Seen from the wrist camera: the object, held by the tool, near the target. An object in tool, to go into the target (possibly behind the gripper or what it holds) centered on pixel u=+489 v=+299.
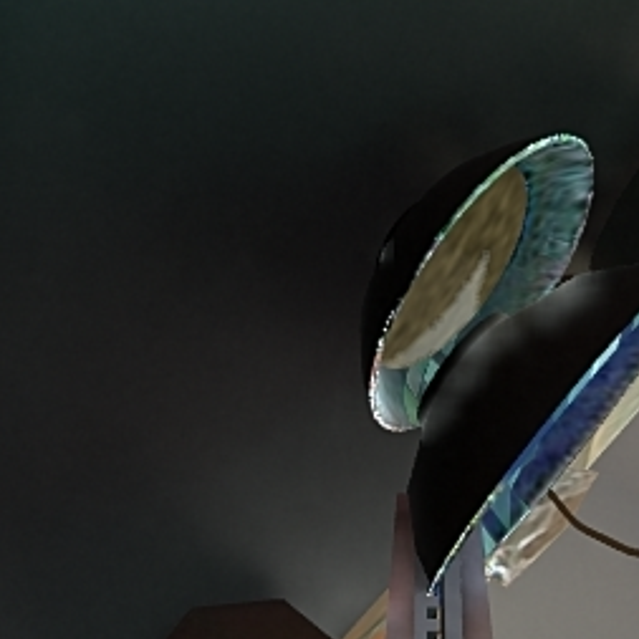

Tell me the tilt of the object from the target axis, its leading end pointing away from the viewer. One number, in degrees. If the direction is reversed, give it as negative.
-4
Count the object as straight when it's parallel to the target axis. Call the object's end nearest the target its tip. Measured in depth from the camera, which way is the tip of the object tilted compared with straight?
Toward the camera
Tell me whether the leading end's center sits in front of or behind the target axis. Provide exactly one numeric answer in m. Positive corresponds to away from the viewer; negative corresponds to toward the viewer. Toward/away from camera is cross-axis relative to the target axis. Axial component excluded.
-0.0307
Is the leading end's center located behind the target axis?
no
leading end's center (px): (461, 369)
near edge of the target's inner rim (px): (435, 249)
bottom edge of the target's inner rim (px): (398, 425)
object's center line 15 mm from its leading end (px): (517, 411)
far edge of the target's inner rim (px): (524, 331)
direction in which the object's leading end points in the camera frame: [-0.75, -0.61, 0.27]
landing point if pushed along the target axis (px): (406, 327)
